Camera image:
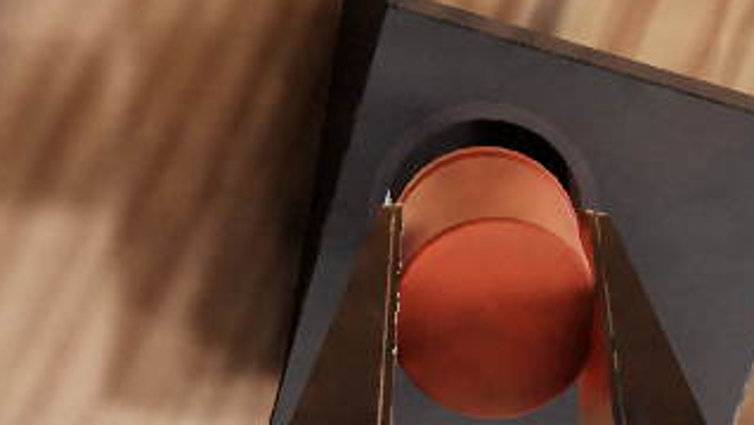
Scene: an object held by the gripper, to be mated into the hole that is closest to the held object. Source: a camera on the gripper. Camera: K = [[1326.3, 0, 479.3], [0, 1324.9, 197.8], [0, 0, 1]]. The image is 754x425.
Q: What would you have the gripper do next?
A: It's lined up and straight, so slide it straight in.
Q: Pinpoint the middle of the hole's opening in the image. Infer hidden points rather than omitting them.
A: (483, 216)
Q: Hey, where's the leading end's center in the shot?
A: (483, 237)
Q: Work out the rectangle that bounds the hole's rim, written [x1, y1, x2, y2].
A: [385, 119, 582, 311]
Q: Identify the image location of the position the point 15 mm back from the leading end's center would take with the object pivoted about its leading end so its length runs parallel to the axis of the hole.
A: (490, 281)
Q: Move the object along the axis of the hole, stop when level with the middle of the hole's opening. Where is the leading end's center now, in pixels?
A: (481, 216)
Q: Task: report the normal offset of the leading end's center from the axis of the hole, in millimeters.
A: 0 mm
